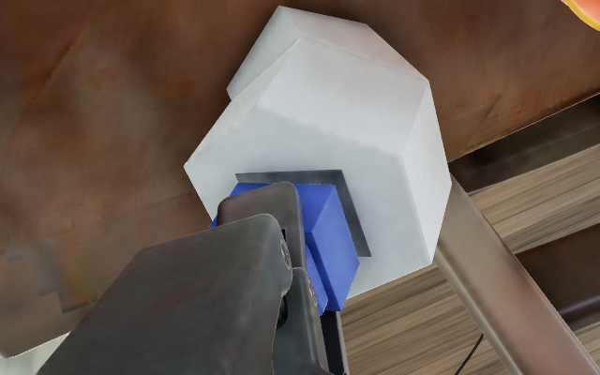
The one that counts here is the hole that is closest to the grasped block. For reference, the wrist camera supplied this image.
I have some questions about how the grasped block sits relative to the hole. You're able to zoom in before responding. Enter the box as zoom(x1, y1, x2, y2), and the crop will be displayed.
zoom(190, 90, 450, 350)
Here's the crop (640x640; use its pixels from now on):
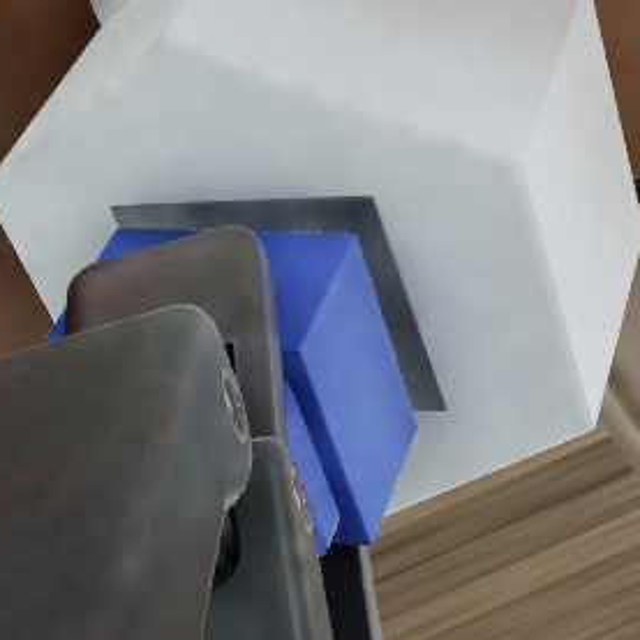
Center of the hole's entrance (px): [280, 309]
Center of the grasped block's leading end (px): [269, 327]
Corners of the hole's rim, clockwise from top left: [108, 205], [372, 195], [447, 411], [203, 404]
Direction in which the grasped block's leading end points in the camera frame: [0.36, -0.65, 0.67]
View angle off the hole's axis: 49.1 deg
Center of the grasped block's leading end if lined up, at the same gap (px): [274, 320]
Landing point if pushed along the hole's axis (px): [274, 317]

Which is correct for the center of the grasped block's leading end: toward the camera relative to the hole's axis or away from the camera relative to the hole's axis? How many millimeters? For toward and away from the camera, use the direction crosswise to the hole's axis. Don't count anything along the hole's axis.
Away, 2 mm

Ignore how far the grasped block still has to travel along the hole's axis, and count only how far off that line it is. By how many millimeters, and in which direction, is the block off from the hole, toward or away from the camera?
2 mm away from the camera

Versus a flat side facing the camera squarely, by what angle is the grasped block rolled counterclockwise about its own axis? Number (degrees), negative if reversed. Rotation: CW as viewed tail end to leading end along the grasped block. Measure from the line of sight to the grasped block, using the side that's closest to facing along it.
+35.6

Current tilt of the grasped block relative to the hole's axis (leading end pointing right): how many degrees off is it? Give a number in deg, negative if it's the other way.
+1.4
